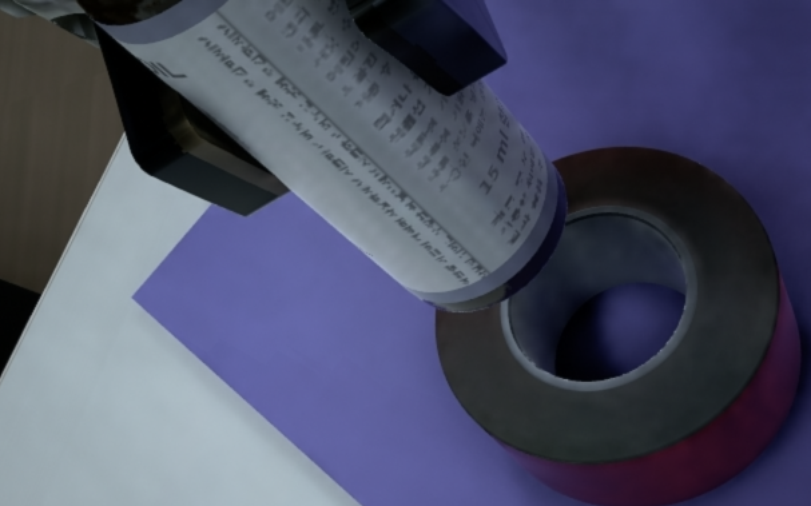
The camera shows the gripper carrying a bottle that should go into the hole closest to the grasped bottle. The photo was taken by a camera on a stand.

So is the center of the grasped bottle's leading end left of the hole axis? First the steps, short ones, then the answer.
Bottom at (486, 232), hole at (594, 295)
Gap along the axis ≈ 35.0 mm
Pushed straight in, it lands at (563, 339)
Its miss has a component of 33.9 px left
Scale that way ≈ 6.72 px/mm
Offset = 33.9 / 6.72 = 5.0 mm
Final answer: Yes
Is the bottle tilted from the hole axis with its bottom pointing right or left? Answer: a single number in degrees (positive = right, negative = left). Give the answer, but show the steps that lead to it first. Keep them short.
Bottom at (486, 232)
30 mm back along its center line: (351, 97)
If it were straight, that would be at (392, 103)
The difference has a component of 44.3 px left
At about 8.94 px/mm, that's 44.3 / 8.94 = 5.0 mm
Its upper end leans asin(5.0 / 30) = 10° that way, so its bottom points right
Final answer: 10
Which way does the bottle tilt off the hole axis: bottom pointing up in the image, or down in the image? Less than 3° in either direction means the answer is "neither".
Down
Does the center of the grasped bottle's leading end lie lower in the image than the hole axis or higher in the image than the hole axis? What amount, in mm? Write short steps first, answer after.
Bottom at (486, 232), hole at (594, 295)
Gap along the axis ≈ 35.0 mm
Pushed straight in, it lands at (563, 339)
Its miss has a component of 38.6 px down in the image
Scale that way ≈ 6.15 px/mm
Offset = 38.6 / 6.15 = 6.3 mm
Final answer: Lower, 6.3 mm
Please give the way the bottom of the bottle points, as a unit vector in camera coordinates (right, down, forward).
[0.54, 0.43, 0.72]
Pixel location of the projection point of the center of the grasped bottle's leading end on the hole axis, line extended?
(522, 180)
